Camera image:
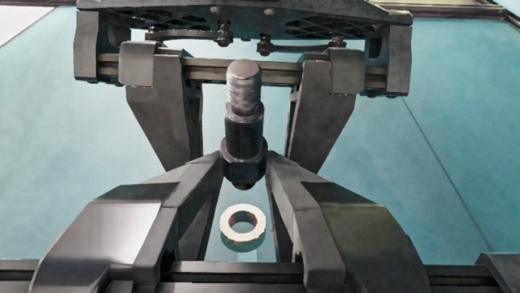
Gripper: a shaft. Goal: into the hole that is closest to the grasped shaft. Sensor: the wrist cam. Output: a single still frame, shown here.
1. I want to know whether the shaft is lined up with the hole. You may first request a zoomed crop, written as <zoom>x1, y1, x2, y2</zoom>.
<zoom>140, 80, 340, 280</zoom>
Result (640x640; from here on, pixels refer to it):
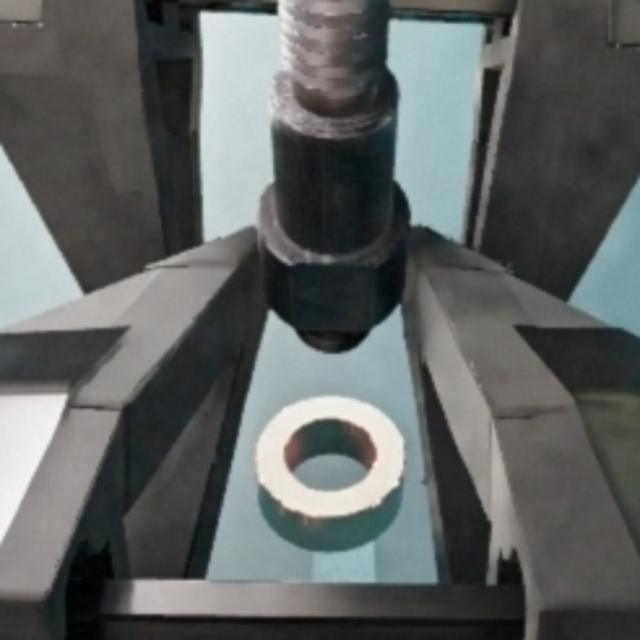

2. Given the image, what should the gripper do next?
Swing the shaft's rear end 11 degrees away from the camera, pivoting on its lower end. Move the shaft 2 mm away from the camera. Then push it straight in.
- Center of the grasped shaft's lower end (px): [332, 324]
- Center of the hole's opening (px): [330, 453]
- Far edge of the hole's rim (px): [330, 417]
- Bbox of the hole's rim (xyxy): [284, 417, 376, 491]
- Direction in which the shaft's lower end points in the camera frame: [-0.04, 0.63, 0.77]
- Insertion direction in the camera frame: [-0.03, 0.77, 0.64]
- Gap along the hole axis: 32 mm
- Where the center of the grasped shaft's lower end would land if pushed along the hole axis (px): [332, 460]
